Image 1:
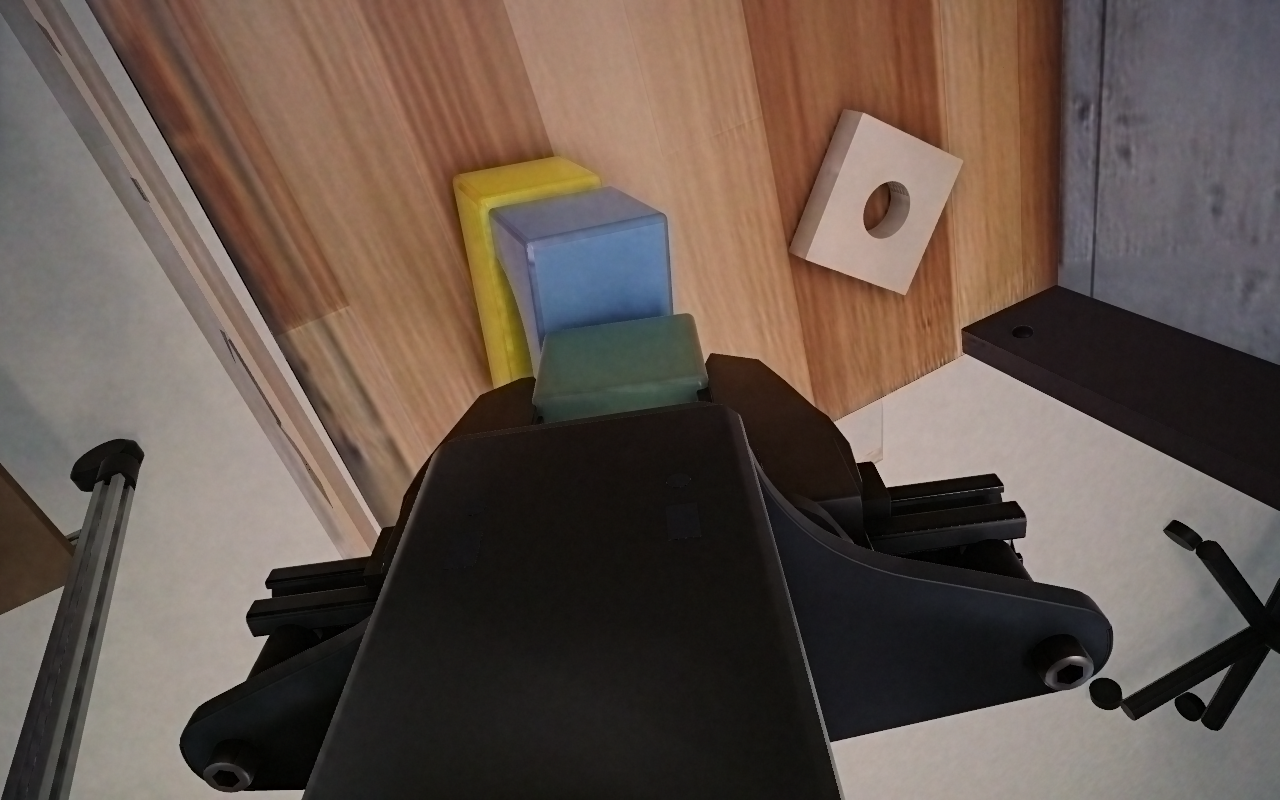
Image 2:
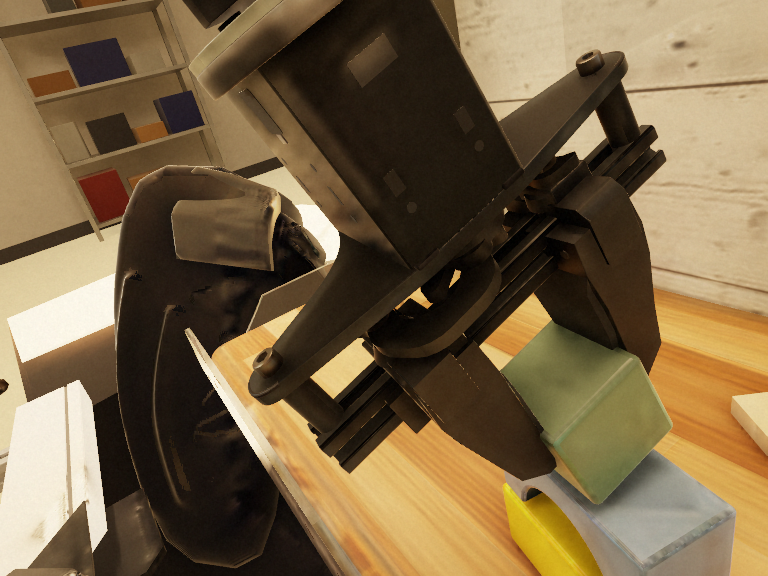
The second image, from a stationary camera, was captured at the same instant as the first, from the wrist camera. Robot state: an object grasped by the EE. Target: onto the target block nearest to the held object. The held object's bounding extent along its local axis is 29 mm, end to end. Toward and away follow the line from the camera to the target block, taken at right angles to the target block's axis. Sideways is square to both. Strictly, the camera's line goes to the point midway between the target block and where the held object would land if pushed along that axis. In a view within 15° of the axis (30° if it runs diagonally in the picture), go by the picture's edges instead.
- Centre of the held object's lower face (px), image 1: x=628, y=385
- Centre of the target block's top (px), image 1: x=614, y=369
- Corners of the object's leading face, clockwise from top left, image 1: x=543, y=329, x=693, y=309, x=707, y=436, x=569, y=454
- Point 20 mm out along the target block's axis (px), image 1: x=654, y=410
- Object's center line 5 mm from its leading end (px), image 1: x=628, y=396
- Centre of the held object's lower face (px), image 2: x=595, y=437
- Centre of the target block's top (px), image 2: x=596, y=456
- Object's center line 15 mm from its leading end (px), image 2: x=574, y=405
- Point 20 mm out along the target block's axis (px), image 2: x=592, y=400
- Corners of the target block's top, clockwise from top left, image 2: x=492, y=418, x=566, y=382, x=740, y=508, x=642, y=569
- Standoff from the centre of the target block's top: 7.4 mm
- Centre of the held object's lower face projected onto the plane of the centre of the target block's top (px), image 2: x=596, y=456
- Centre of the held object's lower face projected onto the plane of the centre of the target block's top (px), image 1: x=614, y=370
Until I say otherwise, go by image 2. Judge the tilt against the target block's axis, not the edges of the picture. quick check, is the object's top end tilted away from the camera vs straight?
no
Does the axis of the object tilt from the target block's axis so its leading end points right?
Yes
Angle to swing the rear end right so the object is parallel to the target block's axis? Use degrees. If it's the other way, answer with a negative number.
17.3
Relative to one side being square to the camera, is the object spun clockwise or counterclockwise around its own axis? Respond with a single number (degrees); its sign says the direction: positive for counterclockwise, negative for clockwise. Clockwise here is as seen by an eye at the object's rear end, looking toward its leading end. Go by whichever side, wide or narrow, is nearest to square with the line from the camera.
19.5
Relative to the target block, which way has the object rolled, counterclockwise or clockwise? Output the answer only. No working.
Counterclockwise
